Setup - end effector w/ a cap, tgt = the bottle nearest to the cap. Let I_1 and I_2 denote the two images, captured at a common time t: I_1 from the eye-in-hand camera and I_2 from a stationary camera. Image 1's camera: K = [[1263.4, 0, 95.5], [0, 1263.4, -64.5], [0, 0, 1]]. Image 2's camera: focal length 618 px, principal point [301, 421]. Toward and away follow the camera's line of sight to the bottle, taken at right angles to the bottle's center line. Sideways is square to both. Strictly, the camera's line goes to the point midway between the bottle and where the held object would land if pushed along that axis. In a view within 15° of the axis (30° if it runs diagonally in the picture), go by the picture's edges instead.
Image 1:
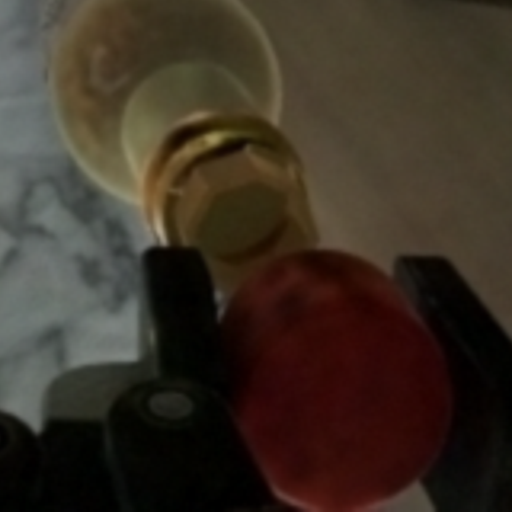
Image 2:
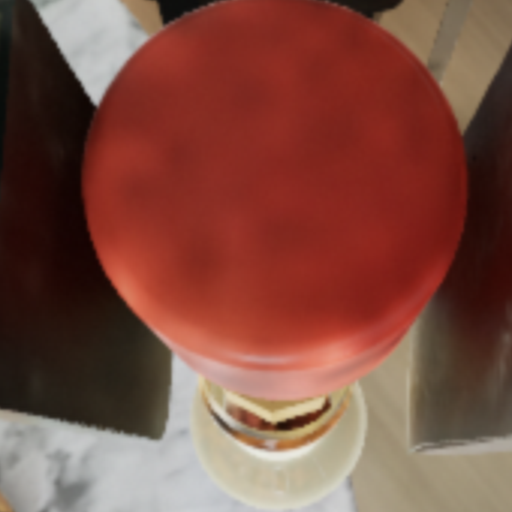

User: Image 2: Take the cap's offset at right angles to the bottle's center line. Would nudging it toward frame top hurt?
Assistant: No
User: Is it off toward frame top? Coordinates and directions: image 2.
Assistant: No
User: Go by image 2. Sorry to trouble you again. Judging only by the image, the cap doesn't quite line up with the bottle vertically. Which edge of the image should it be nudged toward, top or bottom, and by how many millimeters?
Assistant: Top, 1.6 mm
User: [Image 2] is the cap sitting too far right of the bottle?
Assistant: yes
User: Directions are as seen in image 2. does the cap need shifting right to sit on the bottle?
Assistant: no
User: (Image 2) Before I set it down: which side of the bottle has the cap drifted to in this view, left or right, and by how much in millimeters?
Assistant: Right, 0.7 millimeters
